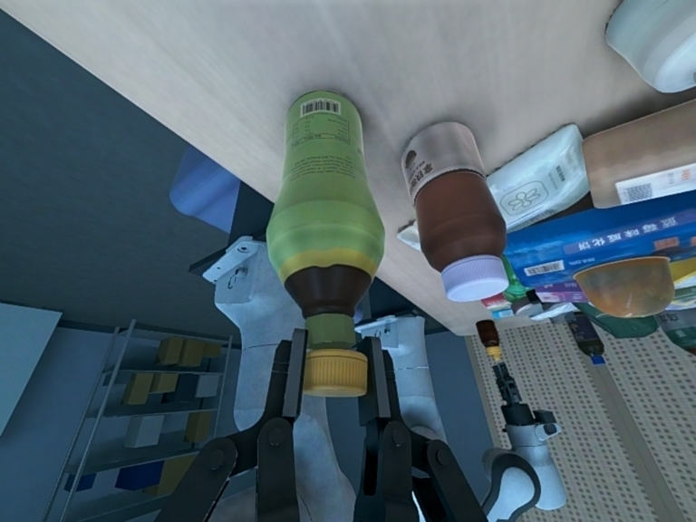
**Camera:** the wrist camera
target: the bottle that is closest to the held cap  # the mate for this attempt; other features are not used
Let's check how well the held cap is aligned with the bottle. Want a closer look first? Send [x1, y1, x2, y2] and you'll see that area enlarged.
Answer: [280, 300, 400, 420]
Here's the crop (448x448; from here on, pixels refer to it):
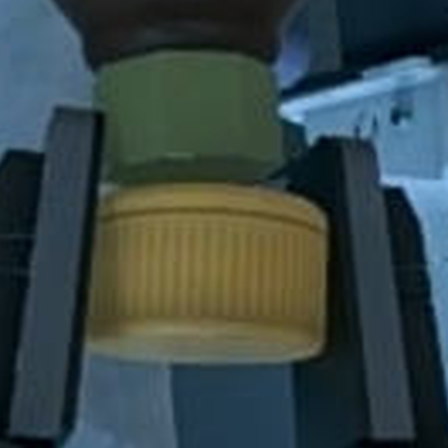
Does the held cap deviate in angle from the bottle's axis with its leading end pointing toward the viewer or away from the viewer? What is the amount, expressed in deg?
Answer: away, 5 degrees
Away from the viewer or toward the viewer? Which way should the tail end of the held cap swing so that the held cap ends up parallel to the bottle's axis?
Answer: away
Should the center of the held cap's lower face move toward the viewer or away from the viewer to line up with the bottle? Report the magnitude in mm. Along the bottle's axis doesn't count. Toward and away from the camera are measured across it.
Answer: Unclear from this view: probably between 3 mm toward and 8 mm away. I'd look again from closer, or from another side.
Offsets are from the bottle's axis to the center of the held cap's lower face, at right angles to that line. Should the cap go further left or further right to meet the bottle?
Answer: left
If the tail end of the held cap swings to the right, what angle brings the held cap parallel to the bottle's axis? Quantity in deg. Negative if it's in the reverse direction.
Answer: 5
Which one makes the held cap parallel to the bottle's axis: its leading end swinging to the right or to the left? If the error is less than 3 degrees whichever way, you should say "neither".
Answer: left
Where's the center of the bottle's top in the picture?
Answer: (186, 173)
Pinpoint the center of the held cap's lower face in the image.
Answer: (206, 212)
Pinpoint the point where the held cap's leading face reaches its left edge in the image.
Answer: (86, 208)
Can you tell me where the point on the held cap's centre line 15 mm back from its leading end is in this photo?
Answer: (200, 339)
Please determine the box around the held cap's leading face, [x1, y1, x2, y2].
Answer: [85, 179, 326, 239]
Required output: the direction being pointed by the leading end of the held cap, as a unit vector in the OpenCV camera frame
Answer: [0.02, -0.83, 0.56]
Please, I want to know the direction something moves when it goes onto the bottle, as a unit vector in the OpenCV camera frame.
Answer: [-0.06, -0.88, 0.48]
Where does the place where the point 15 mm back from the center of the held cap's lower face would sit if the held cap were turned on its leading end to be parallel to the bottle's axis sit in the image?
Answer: (210, 340)
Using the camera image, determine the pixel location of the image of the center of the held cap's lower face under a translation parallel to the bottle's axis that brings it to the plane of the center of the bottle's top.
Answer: (205, 172)
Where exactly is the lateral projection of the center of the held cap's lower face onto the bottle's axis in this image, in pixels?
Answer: (187, 213)
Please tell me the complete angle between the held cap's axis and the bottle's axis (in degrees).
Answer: 7 degrees
